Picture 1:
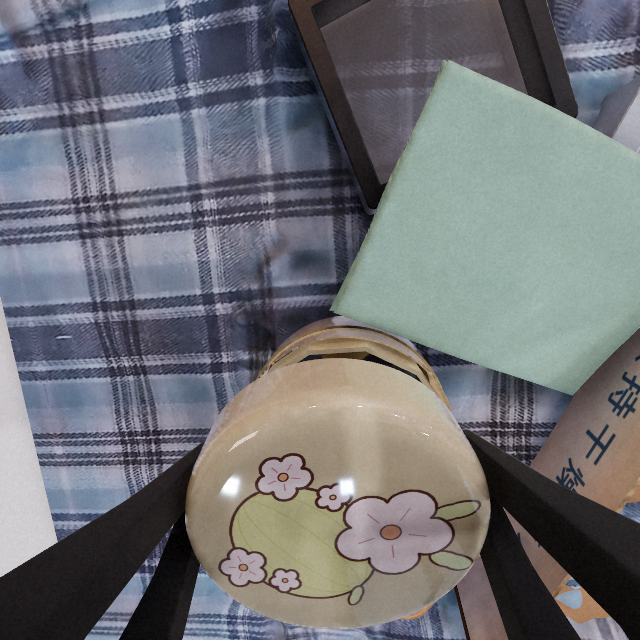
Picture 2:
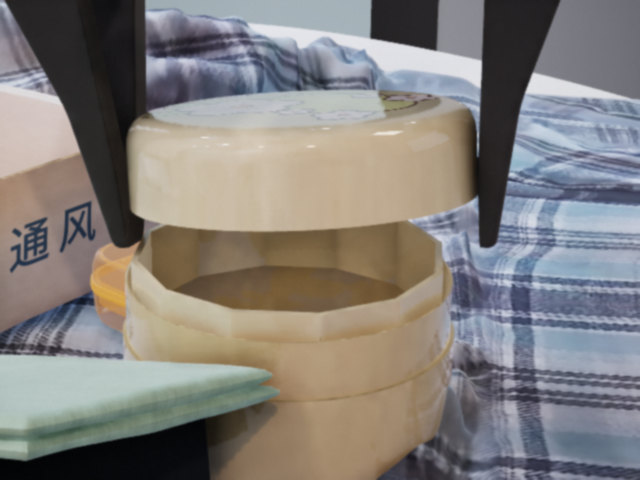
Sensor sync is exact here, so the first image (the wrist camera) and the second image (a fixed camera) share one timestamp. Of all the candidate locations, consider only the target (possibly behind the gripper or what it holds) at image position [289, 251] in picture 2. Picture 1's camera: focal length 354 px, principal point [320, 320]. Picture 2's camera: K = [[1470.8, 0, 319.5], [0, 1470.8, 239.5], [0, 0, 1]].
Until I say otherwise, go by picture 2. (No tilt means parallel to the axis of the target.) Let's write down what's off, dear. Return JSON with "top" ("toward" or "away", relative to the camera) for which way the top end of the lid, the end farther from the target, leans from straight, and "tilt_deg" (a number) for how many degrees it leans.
{"top": "away", "tilt_deg": 10}
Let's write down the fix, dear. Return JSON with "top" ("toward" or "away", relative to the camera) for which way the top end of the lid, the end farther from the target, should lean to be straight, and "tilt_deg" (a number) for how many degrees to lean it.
{"top": "toward", "tilt_deg": 10}
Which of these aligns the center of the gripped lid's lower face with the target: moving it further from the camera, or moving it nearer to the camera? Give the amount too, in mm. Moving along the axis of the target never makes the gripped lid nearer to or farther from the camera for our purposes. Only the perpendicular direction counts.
nearer, 0.5 mm
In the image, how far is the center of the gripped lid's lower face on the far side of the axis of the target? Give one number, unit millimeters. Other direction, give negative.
0.5
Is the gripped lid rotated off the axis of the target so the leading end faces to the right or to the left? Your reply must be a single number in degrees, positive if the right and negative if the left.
3
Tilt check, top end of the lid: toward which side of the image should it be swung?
Right
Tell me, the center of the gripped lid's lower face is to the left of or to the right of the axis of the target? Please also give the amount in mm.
right, 3.0 mm
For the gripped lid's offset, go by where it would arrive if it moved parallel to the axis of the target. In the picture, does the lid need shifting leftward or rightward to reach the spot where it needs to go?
It needs shifting leftward.
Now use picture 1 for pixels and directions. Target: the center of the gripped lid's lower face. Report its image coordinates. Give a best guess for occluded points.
[334, 476]
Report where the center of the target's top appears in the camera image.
[345, 449]
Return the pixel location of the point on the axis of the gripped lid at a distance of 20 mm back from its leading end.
[338, 541]
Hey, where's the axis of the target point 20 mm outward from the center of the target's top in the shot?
[344, 490]
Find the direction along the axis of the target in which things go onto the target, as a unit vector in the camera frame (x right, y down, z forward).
[0.09, -0.19, 0.98]
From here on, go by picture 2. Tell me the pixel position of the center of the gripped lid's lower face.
[304, 196]
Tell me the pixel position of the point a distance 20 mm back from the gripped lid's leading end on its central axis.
[299, 103]
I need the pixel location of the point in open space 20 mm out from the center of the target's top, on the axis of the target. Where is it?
[290, 164]
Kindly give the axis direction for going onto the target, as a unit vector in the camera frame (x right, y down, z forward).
[-0.02, 0.93, 0.36]
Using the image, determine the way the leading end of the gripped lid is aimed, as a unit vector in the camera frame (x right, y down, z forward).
[0.04, 0.98, 0.21]
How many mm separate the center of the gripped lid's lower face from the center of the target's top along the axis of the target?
12.7 mm
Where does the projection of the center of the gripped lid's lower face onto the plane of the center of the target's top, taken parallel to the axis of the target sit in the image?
[303, 250]
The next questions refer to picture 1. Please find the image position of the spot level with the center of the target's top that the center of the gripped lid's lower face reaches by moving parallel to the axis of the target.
[336, 451]
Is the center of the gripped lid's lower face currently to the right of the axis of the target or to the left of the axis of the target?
left
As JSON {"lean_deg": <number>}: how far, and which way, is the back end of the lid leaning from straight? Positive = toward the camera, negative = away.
{"lean_deg": -9}
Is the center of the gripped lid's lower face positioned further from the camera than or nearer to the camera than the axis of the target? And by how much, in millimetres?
further, 1.1 mm
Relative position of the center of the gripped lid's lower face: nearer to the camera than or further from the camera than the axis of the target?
further
